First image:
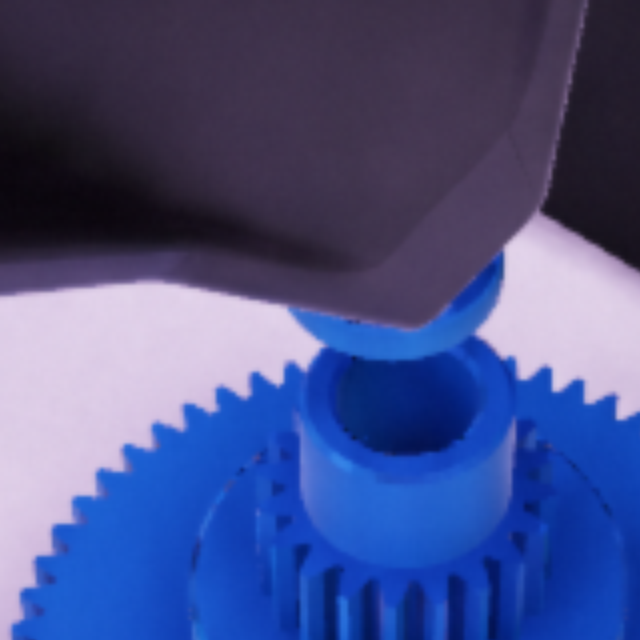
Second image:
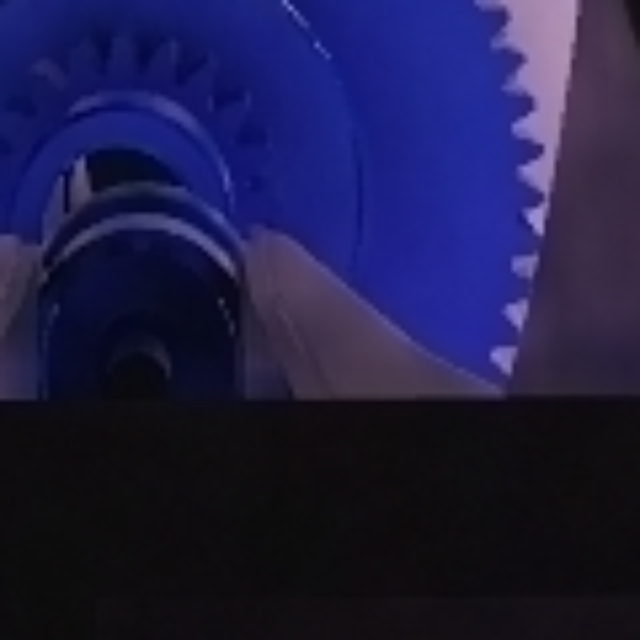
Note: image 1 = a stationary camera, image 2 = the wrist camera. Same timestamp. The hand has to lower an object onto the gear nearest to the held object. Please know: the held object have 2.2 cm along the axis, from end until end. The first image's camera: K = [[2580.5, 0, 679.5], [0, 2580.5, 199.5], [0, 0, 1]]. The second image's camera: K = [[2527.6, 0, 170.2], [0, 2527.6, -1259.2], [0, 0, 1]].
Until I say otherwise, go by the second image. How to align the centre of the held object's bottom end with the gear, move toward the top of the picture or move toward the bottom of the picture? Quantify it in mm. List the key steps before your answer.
Leading end at (143, 320), gear at (118, 234)
Gap along the axis ≈ 15.8 mm
Pushed straight on, it lands at (151, 278)
Its miss has a component of 44.4 px toward the bottom of the picture
Scale that way ≈ 17.52 px/mm
Offset = 44.4 / 17.52 = 2.5 mm
Answer: Up, 2.5 mm
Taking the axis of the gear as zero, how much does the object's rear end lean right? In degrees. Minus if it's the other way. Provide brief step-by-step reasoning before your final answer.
Leading end at (143, 320)
20 mm back along its center line: (138, 387)
If it were straight, that would be at (131, 386)
The difference has a component of 7.4 px right
At about 18.94 px/mm, that's 7.4 / 18.94 = 0.4 mm
Its rear end leans asin(0.4 / 20) = 1° that way, so its leading end points left
Answer: 1
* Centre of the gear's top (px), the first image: (408, 393)
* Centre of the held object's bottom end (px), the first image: (391, 277)
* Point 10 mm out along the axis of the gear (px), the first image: (409, 300)
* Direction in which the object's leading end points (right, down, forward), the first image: [-0.09, 0.67, 0.74]
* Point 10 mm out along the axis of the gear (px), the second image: (111, 256)
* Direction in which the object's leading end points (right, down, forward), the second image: [0.00, 0.40, 0.92]
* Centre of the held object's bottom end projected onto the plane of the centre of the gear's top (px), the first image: (390, 428)
